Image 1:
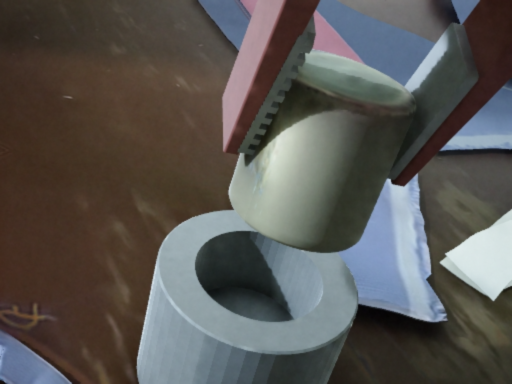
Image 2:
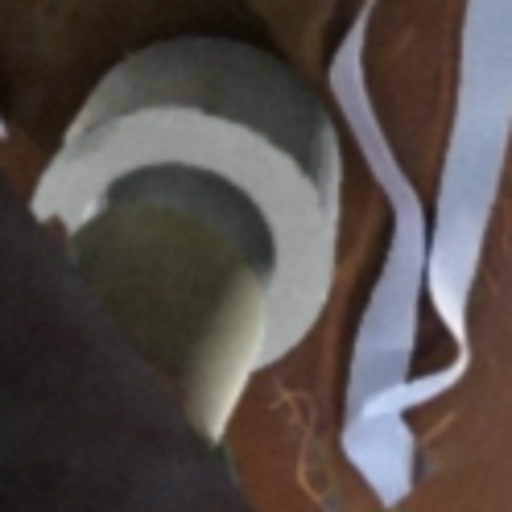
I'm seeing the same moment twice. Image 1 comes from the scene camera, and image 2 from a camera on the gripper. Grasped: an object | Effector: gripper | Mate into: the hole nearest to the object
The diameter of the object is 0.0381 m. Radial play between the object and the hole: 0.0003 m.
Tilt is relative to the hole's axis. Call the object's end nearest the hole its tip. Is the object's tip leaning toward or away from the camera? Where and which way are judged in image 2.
It's leaning toward the camera.

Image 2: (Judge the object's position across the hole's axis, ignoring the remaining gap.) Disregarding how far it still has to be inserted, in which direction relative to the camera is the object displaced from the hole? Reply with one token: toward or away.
toward

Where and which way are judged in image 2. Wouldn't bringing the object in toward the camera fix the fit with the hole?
No

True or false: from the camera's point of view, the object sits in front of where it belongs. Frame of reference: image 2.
True

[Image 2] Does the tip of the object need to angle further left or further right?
Further left

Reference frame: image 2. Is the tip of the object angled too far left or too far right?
Too far right
